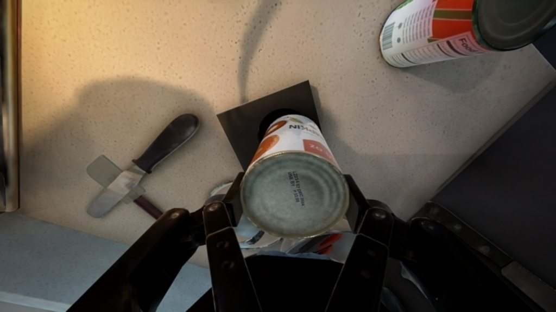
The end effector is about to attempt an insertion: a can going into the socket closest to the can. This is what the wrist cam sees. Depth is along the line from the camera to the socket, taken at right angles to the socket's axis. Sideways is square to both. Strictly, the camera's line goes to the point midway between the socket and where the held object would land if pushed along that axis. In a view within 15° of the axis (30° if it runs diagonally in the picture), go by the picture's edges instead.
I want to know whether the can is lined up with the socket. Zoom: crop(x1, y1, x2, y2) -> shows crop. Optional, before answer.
crop(210, 60, 380, 230)
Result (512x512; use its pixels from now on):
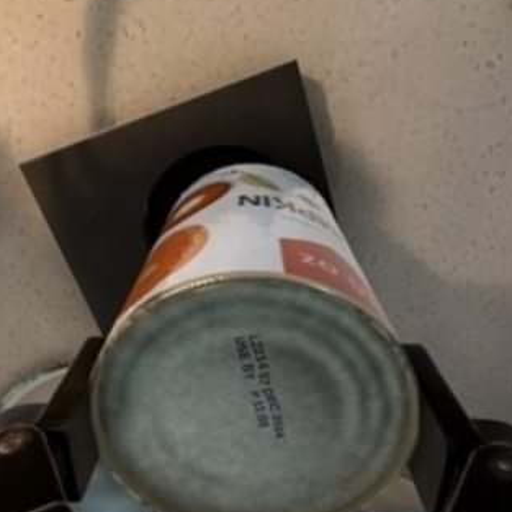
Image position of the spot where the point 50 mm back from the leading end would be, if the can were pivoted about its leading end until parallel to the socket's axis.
(268, 294)
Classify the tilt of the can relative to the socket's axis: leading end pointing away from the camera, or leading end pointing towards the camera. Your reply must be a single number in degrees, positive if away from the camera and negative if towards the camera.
0
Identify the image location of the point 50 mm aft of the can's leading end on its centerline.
(249, 302)
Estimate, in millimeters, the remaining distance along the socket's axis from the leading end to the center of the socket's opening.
Unclear from this far: probably 3 to 27 mm. A closer look would help.
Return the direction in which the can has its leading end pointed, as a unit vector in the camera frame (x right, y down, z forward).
[0.08, -0.43, 0.90]
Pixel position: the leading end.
(249, 249)
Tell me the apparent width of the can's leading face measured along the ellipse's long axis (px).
173 px
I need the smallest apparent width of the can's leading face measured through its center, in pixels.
161 px
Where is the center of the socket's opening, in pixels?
(224, 227)
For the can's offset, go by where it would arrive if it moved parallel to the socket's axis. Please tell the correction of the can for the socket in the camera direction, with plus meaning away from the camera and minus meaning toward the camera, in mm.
-7 mm
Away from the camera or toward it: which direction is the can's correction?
Toward the camera.
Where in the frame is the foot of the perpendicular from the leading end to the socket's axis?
(228, 240)
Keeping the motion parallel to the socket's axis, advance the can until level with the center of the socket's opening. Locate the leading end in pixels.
(243, 235)
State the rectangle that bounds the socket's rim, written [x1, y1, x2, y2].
[143, 145, 304, 300]
